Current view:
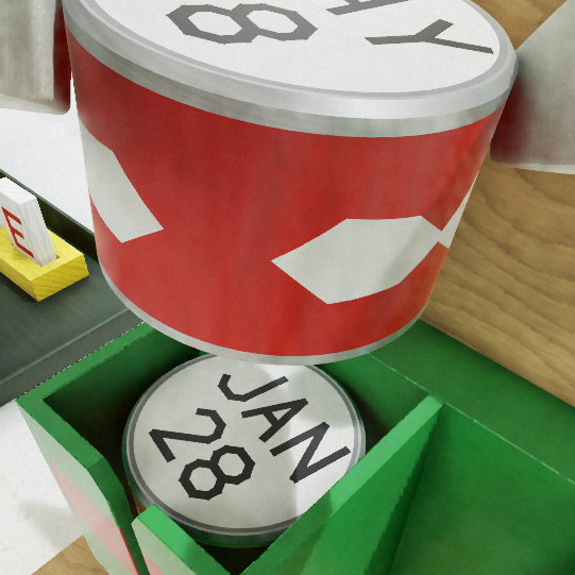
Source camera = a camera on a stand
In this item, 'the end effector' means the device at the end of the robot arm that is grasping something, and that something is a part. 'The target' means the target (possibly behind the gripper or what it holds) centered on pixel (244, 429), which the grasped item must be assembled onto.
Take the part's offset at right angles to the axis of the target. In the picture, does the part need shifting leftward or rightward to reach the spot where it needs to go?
It needs shifting leftward.
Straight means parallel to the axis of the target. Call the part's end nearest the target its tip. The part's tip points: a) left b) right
a
